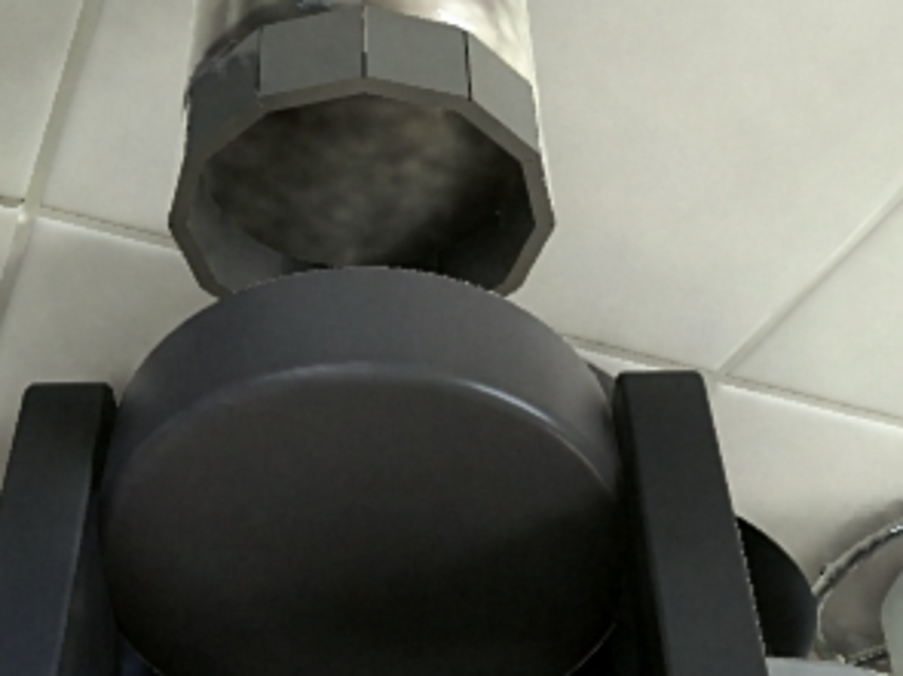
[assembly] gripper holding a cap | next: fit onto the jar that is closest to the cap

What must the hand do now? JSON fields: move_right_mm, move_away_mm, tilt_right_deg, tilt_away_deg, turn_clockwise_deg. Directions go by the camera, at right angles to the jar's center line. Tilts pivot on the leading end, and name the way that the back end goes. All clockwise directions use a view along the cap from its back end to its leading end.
{"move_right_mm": -0.1, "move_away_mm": -0.1, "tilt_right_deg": 0, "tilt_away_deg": 14, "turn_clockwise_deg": 0}
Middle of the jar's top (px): (361, 226)
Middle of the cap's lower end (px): (364, 470)
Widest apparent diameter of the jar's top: 384 px
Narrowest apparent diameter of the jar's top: 264 px
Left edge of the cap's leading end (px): (110, 470)
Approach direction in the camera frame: [0.00, -0.79, 0.62]
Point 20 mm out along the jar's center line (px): (362, 384)
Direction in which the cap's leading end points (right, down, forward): [0.00, -0.62, 0.78]
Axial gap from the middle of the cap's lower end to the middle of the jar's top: 29 mm
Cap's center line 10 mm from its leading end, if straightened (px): (365, 569)
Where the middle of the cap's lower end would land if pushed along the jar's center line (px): (362, 227)
